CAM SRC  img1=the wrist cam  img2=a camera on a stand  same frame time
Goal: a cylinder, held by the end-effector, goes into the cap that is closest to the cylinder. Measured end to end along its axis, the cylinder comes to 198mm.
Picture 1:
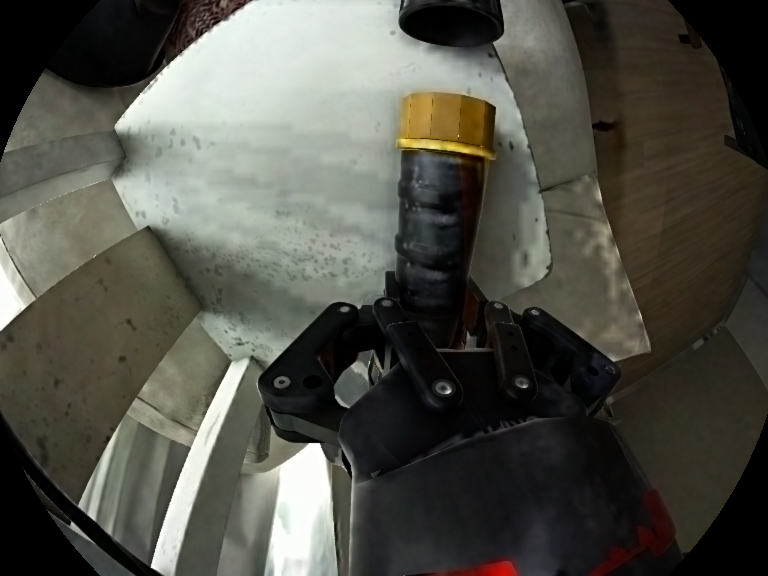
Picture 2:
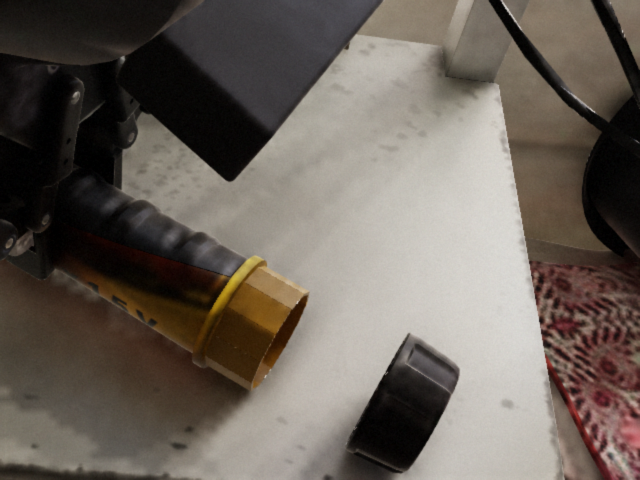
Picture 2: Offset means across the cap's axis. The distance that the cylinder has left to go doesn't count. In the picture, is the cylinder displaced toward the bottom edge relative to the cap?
Yes
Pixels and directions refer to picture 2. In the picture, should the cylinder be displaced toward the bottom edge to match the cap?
No
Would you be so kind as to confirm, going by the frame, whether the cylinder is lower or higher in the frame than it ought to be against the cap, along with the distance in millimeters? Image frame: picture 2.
Lower, 2.5 mm
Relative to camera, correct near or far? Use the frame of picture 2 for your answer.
Near
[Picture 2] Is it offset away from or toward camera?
Away
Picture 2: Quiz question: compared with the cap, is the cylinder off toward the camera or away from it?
Away from it
